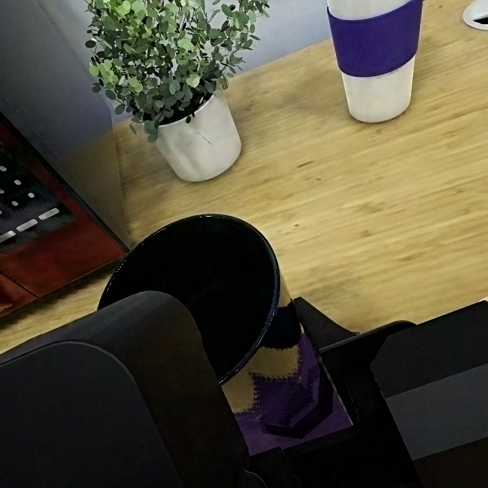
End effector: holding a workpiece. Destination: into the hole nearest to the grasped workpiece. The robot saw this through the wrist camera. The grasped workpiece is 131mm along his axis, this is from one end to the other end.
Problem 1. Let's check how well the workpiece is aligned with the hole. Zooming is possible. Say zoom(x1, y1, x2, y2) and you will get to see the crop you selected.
zoom(160, 220, 400, 460)
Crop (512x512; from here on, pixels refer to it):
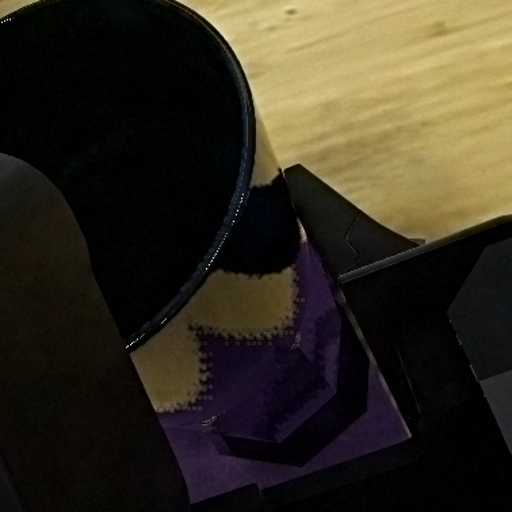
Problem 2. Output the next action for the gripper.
Tilt the workpiece's back end 3 degrees right and 2 degrees toward the top of the picture, pivoting on its lower end. Move the workpiece 4.1 mm right and 2.4 mm toward the bottom of the picture. Then push it straight in.
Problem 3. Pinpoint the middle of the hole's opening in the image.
[272, 357]
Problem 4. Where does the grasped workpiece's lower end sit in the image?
[256, 348]
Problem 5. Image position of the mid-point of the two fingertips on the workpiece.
[149, 244]
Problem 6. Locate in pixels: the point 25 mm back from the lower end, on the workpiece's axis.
[230, 325]
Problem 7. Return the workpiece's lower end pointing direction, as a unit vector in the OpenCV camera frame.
[0.36, 0.53, 0.77]
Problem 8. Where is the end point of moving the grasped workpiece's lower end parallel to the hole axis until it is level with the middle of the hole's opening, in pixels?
[258, 350]
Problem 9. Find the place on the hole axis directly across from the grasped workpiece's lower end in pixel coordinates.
[270, 355]
